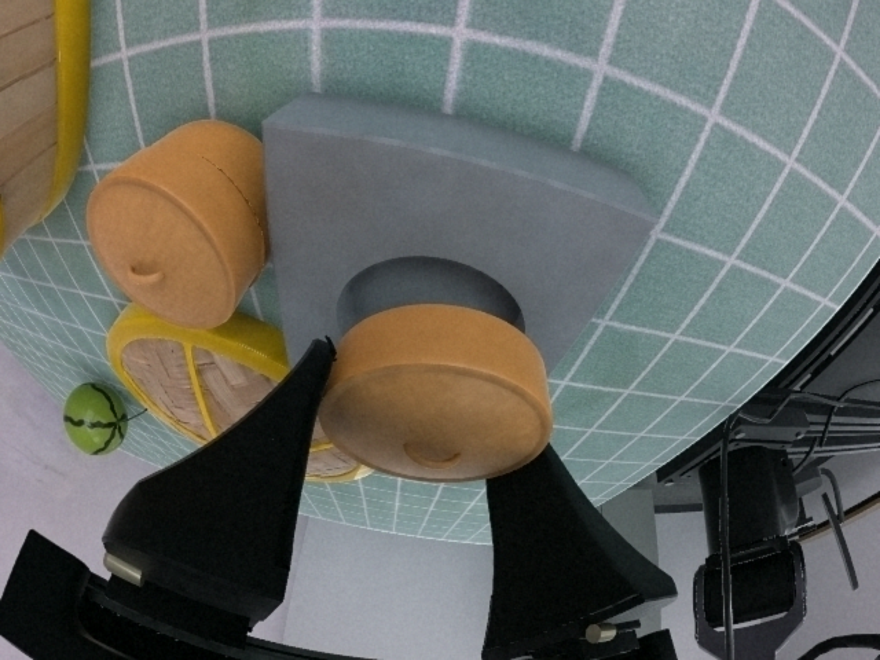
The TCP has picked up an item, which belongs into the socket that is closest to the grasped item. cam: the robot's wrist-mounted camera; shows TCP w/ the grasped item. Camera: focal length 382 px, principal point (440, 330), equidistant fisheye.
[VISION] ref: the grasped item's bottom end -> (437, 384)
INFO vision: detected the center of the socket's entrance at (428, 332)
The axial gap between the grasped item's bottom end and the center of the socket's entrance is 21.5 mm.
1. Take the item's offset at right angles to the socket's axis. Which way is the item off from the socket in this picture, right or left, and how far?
Right, 5 mm
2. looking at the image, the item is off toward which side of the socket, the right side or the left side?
the right side
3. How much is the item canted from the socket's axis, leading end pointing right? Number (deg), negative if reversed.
-2
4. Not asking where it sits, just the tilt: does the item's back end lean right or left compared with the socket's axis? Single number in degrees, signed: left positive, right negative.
-2
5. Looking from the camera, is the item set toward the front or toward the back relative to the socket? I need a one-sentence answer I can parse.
It is set toward the front.
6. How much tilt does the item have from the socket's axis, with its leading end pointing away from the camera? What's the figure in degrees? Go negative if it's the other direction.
4
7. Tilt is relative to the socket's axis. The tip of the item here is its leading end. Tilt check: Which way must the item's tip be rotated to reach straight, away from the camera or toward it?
The tip must be rotated 4° toward the camera.
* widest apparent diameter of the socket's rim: 190 px
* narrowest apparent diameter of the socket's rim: 127 px
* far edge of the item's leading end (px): (429, 436)
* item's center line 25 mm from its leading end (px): (431, 463)
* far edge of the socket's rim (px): (422, 383)
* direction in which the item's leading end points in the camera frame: [0.06, -0.70, 0.71]
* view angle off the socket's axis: 50°
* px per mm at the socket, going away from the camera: 2.0
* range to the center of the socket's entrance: 12.5 cm
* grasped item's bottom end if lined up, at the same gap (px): (419, 387)
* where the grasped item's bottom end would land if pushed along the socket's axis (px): (445, 329)
